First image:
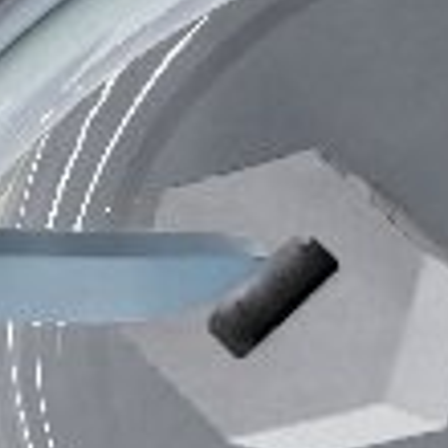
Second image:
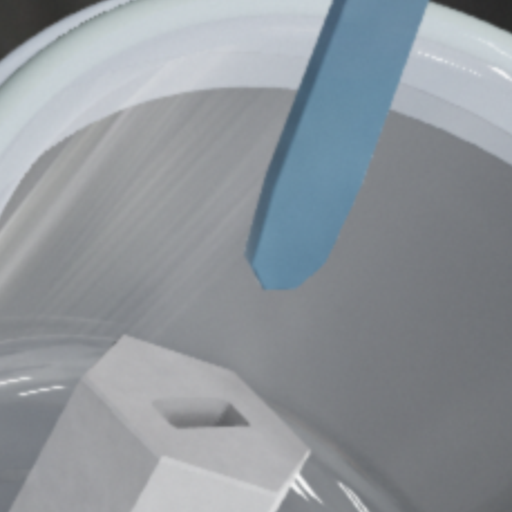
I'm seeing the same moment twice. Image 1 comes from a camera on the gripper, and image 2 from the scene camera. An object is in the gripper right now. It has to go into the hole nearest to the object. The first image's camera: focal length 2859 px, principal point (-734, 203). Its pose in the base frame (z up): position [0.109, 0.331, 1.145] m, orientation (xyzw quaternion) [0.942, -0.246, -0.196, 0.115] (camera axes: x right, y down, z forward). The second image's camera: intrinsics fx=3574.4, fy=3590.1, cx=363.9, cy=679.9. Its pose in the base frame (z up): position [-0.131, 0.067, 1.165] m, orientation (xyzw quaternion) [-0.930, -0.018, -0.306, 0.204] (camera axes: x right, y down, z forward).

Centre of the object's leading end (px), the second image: (274, 284)
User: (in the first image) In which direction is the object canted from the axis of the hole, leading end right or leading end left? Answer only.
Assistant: Right
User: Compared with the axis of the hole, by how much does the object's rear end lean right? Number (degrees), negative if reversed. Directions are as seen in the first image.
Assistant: -10
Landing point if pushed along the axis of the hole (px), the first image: (274, 294)
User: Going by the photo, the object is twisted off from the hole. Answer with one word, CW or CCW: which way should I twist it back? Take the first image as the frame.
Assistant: CCW
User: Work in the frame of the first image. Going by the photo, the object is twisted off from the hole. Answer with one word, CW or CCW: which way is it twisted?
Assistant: CW
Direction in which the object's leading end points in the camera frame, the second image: [-0.30, 0.76, 0.57]
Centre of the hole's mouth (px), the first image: (270, 294)
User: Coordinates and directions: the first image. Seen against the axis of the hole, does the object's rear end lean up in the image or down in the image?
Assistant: Down
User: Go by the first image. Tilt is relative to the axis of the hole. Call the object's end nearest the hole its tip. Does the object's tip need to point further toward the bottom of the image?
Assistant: Yes
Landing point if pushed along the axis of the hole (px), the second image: (202, 413)
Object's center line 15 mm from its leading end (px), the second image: (316, 164)
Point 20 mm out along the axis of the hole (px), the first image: (220, 270)
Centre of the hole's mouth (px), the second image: (199, 412)
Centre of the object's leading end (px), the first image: (231, 274)
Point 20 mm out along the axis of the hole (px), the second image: (283, 262)
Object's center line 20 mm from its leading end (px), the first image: (132, 271)
